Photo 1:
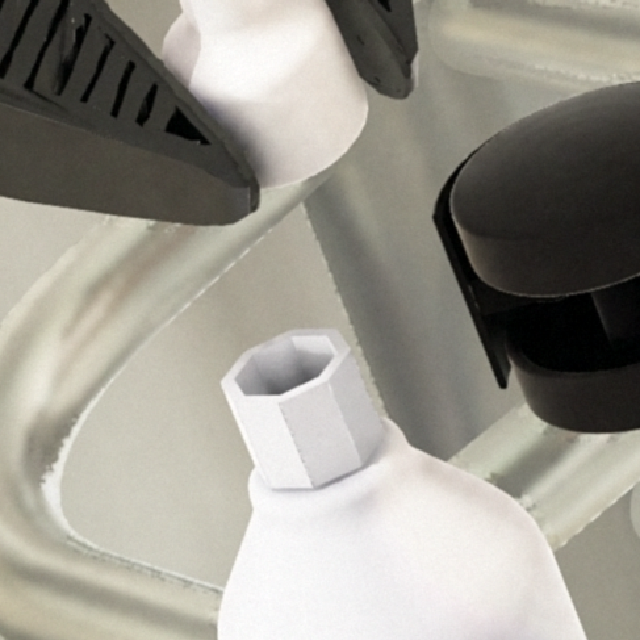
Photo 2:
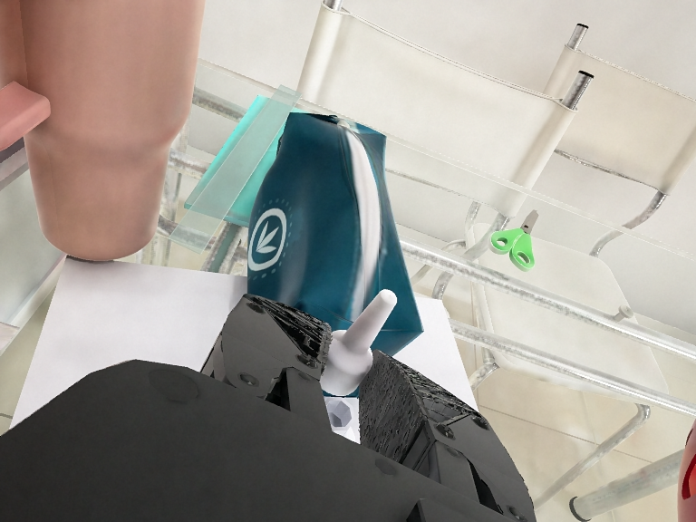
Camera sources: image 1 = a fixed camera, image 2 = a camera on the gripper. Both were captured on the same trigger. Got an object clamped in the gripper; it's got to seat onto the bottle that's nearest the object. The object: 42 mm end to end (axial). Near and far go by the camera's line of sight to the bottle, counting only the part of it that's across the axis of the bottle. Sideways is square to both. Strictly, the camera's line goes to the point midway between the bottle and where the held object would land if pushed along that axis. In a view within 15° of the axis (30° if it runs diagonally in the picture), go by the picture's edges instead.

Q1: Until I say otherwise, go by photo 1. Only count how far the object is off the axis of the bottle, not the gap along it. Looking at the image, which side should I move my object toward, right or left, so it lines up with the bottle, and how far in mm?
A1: Left, 9.3 mm

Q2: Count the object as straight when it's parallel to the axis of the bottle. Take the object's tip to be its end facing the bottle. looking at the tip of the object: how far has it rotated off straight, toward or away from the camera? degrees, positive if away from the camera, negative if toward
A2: +11°

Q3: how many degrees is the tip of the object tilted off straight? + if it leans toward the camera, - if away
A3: -11°

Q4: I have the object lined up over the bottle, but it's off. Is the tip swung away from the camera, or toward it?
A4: Away from the camera.

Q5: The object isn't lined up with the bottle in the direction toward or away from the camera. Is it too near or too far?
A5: Too far

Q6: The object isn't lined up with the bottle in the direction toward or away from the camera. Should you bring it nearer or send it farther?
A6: Nearer

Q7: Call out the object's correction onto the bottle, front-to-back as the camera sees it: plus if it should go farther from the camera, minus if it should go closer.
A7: -4.2 mm
